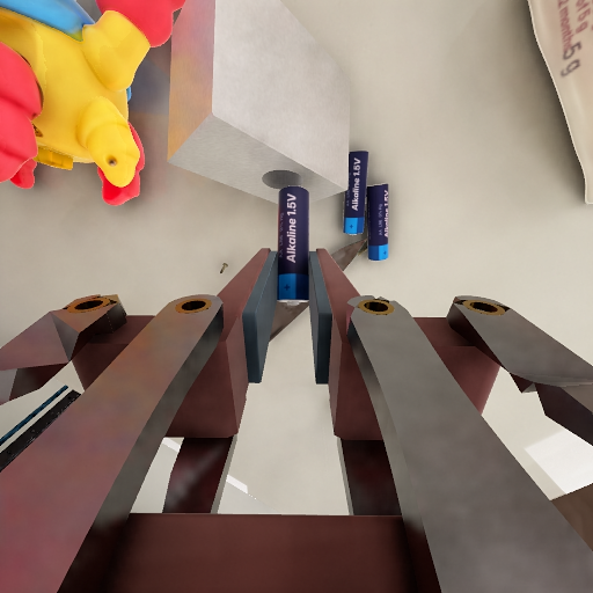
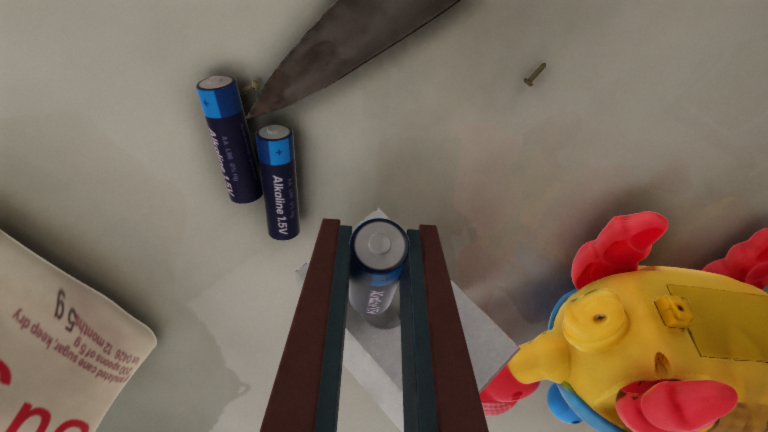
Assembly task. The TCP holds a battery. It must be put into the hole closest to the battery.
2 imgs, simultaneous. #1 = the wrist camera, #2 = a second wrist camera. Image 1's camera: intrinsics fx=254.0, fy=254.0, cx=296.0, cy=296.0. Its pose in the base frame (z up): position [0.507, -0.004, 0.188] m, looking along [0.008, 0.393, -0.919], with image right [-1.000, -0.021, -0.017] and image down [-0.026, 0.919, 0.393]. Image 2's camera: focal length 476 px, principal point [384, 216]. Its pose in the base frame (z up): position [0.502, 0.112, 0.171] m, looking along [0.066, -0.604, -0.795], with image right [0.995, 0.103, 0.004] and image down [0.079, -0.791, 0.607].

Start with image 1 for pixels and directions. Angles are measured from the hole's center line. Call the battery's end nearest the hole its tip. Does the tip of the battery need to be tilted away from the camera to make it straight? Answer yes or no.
no

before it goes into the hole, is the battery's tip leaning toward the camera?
no

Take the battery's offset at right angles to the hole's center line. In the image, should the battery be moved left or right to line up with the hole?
Left

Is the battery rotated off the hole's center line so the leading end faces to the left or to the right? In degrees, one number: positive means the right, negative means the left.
-1

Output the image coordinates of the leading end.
[293, 193]

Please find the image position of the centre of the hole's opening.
[282, 180]

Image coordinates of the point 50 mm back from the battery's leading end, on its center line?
[293, 304]

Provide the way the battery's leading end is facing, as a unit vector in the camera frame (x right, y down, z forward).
[0.01, -0.99, 0.12]

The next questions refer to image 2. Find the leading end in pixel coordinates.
[370, 294]

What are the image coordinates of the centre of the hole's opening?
[384, 301]

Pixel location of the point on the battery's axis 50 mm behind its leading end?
[380, 243]

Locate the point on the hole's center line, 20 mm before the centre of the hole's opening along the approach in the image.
[391, 280]

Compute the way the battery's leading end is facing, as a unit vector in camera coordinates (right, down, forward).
[-0.07, 0.38, 0.92]

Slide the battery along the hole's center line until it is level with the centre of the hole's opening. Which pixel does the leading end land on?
[369, 300]

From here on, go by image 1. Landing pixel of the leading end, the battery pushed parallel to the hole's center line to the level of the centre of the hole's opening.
[294, 181]
